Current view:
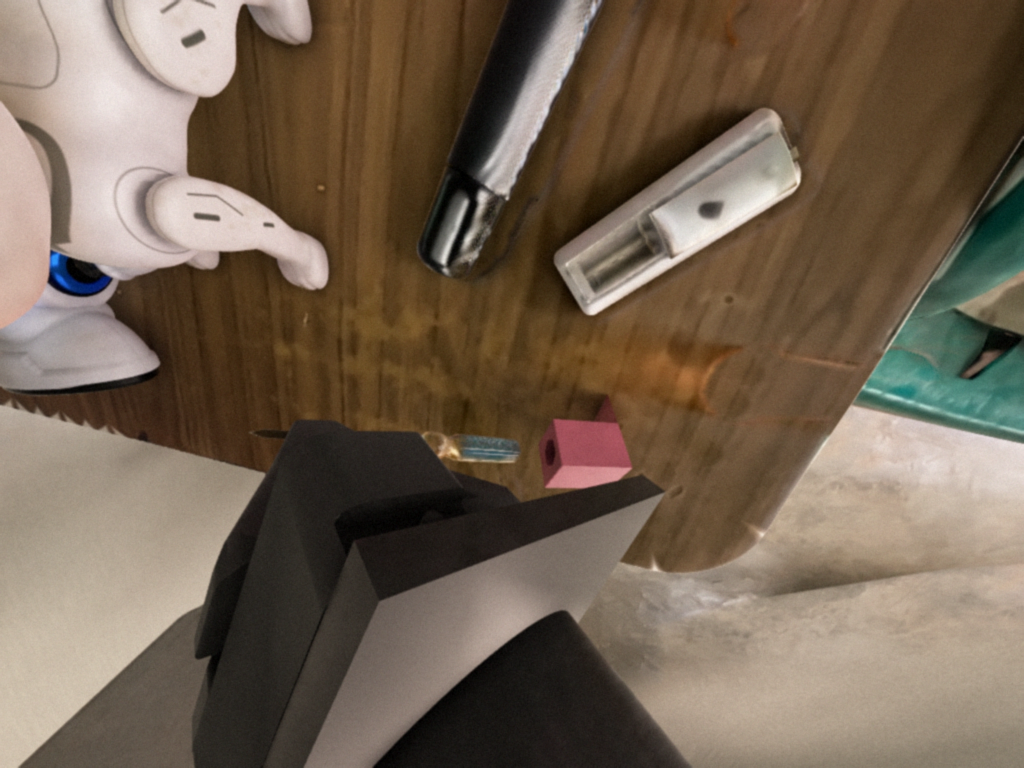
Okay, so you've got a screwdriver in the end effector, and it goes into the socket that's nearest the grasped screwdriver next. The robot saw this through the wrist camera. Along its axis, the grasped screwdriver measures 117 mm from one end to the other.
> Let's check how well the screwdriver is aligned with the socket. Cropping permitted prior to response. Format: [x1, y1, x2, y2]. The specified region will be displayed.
[420, 390, 590, 560]
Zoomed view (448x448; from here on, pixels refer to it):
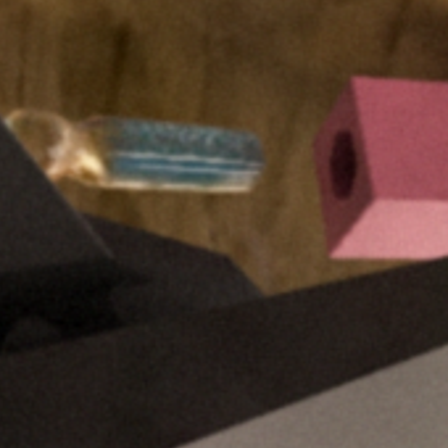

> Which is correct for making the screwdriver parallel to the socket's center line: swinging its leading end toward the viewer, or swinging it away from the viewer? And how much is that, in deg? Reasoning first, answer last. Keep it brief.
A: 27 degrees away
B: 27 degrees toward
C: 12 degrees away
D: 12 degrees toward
If it were straight, the screwdriver would be seen about 75° from end-on
It's seen about 48° from end-on
Its tail end leans 75 - 48 = 27° toward the viewer, so its leading end points away from the viewer
Answer: B

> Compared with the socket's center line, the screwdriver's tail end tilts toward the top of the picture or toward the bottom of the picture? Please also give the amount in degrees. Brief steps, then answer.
Leading end at (252, 161)
30 mm back along its center line: (133, 153)
If it were straight, that would be at (107, 155)
The difference has a component of 3.0 px toward the top of the picture
At about 5.27 px/mm, that's 3.0 / 5.27 = 0.6 mm
Its tail end leans asin(0.6 / 30) = 1° that way, so its leading end points toward the bottom of the picture
Answer: Up, 1 degree

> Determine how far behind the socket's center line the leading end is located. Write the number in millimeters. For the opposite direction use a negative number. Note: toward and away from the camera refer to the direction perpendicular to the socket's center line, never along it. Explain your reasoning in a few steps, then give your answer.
Leading end at (252, 161), socket at (342, 165)
Gap along the axis ≈ 17.7 mm
Pushed straight in, it lands at (332, 164)
Its miss has a component of 10.1 px away from the viewer
Scale that way ≈ 1.66 px/mm
Offset = 10.1 / 1.66 = 6.1 mm
Answer: +6.1

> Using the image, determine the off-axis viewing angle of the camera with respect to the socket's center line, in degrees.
69 degrees

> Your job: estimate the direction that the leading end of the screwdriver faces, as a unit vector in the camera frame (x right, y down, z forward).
[0.74, 0.18, 0.64]

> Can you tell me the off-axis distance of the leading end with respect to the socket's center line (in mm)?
6.1 mm
